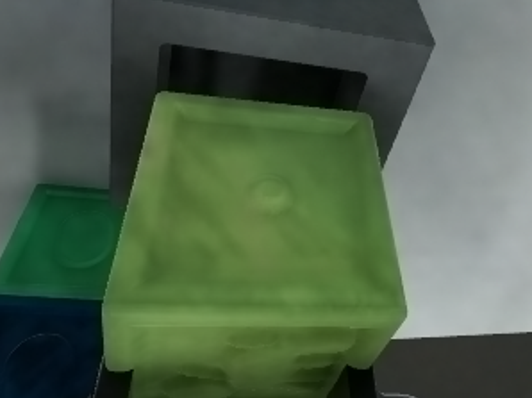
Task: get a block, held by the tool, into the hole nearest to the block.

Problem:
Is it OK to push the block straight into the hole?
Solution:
No. Swing the block's tail end 5° toward the camera, pivoting on its leading end. Shift the block 0.10 cm left and 0.29 cm toward the camera. Then guide it straight in.
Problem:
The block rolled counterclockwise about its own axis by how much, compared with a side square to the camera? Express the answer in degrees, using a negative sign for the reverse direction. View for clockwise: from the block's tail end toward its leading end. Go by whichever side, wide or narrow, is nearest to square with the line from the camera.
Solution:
-7
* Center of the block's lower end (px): (253, 165)
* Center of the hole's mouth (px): (252, 133)
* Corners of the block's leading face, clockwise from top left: (155, 86), (371, 110), (325, 224), (150, 213)
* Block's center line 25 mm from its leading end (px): (249, 247)
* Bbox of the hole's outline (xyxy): [148, 41, 369, 204]
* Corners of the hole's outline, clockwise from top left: (159, 41), (369, 73), (323, 204), (148, 186)
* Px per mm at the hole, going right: 3.4
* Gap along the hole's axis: 1.00 cm
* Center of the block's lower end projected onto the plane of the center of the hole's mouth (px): (255, 140)
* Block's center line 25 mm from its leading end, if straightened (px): (248, 241)
